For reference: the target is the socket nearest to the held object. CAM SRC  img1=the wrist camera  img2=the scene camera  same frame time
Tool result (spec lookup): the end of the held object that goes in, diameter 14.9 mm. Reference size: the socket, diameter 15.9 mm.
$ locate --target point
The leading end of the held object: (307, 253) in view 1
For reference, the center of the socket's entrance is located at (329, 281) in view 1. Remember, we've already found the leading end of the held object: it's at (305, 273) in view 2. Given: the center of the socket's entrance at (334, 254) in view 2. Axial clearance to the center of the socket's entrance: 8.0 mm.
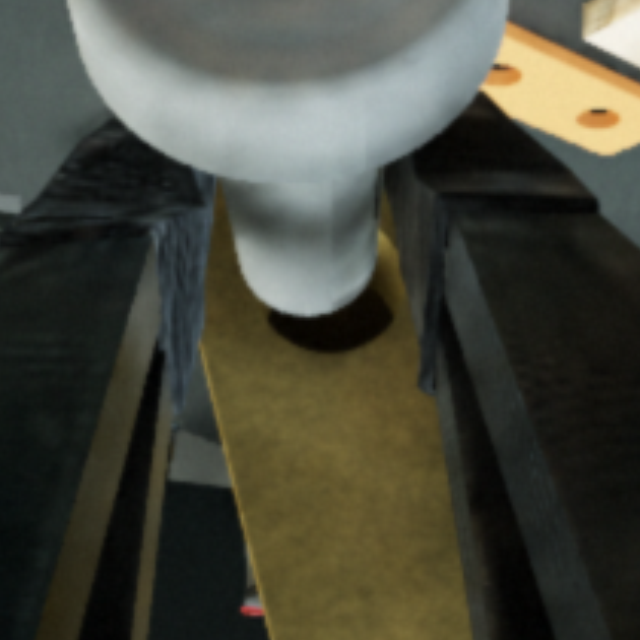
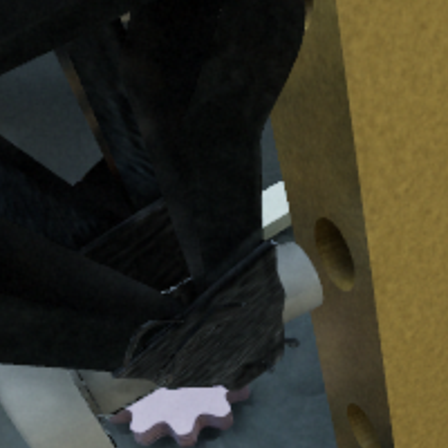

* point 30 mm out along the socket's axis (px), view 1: (327, 165)
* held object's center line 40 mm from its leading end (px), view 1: (292, 34)
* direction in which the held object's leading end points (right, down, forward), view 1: [0.01, 0.57, 0.82]
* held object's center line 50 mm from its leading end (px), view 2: (49, 389)
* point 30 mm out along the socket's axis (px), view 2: (196, 305)
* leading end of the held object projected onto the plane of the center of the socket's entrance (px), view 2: (339, 260)
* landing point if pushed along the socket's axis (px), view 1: (309, 280)
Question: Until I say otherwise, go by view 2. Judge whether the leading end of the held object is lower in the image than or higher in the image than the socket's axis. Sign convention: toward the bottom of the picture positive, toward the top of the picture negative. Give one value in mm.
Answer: 1.6
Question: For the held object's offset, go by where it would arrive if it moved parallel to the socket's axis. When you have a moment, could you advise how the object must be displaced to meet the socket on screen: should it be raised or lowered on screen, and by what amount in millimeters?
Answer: Raised, 1.6 mm
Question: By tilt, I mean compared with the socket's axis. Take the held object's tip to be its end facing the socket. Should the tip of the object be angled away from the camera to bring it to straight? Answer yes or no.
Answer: yes
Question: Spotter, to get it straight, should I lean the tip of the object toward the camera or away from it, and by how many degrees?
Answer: Away from the camera, 2°
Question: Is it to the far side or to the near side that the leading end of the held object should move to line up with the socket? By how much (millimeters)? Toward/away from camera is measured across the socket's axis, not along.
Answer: far side, 1.5 mm
